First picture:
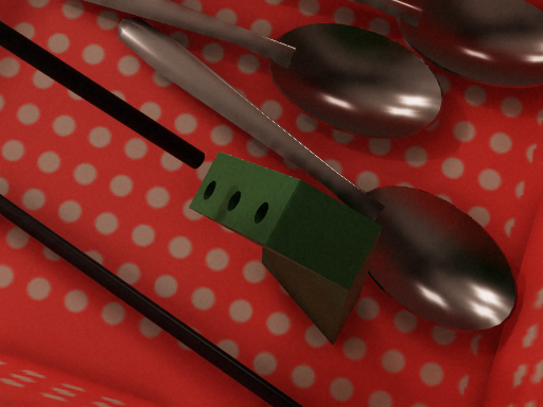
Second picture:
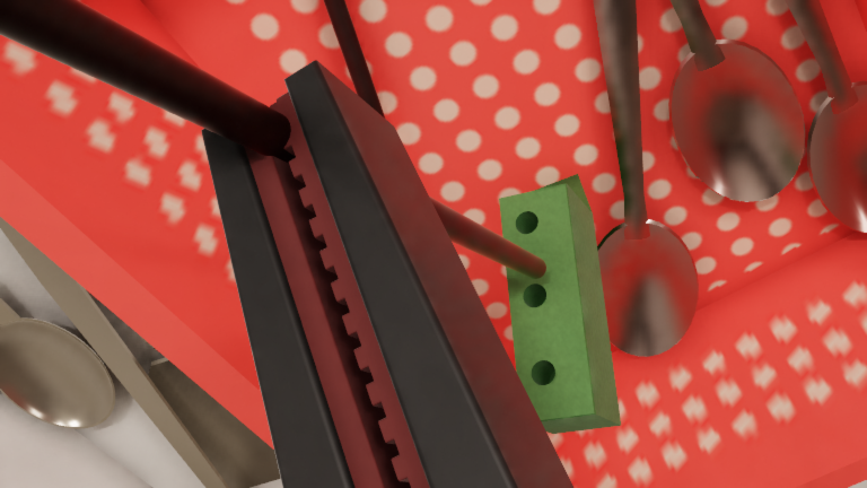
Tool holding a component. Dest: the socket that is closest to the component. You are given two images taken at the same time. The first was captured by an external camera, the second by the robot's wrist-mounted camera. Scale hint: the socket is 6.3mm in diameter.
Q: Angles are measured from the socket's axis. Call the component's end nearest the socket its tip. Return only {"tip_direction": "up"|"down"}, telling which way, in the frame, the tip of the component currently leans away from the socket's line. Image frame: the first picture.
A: {"tip_direction": "down"}

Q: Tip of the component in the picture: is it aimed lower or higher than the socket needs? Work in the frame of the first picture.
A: lower

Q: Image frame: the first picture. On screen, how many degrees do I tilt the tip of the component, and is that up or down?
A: 3°, up

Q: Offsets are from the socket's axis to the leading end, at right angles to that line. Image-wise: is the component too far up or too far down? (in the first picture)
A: Too far up

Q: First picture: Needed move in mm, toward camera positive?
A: 3.1 mm

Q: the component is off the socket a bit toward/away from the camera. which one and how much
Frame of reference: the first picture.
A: away, 3.1 mm

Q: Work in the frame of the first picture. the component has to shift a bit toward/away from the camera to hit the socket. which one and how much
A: toward, 3.1 mm

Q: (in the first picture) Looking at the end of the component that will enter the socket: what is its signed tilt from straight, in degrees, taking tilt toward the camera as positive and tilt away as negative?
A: -8°
